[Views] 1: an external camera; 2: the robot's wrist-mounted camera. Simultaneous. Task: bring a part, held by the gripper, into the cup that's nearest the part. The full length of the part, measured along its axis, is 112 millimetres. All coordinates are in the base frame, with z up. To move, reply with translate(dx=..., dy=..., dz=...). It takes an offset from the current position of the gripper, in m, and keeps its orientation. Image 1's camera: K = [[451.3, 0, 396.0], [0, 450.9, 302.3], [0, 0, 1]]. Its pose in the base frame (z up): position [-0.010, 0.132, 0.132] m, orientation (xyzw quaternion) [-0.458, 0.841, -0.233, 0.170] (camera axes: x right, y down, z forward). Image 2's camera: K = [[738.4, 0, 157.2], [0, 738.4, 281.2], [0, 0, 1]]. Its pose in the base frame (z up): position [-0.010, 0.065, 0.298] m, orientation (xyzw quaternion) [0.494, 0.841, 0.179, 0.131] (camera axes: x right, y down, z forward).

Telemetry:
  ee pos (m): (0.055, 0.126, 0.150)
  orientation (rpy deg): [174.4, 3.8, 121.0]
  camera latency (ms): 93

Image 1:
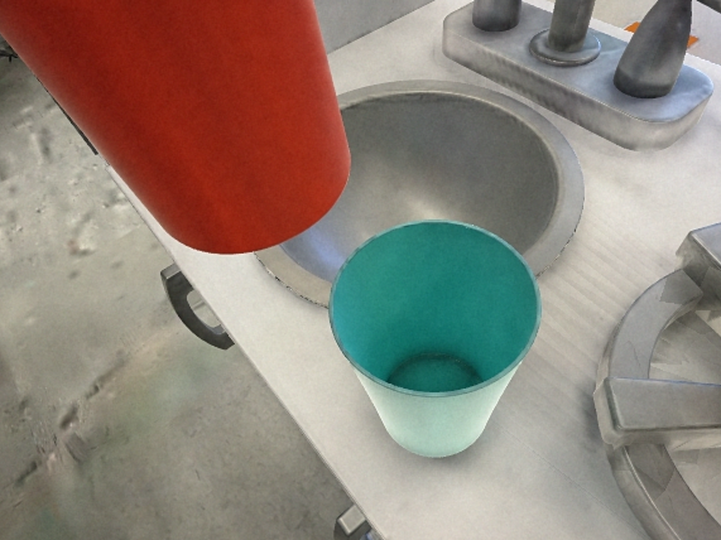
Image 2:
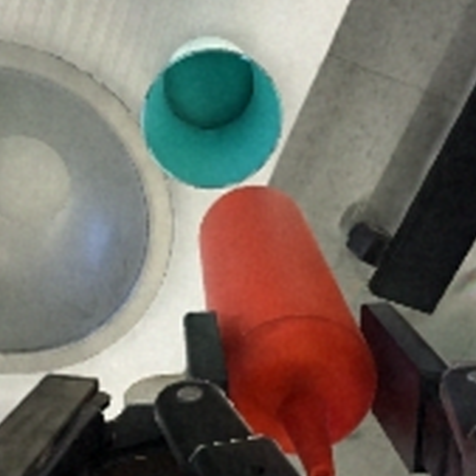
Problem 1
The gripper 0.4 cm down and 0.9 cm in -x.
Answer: translate(dx=-0.009, dy=0.000, dz=-0.004)
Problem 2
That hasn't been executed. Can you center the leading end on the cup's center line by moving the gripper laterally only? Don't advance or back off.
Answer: translate(dx=-0.018, dy=-0.025, dz=0.000)
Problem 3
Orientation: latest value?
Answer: [174.4, 3.8, 121.0]
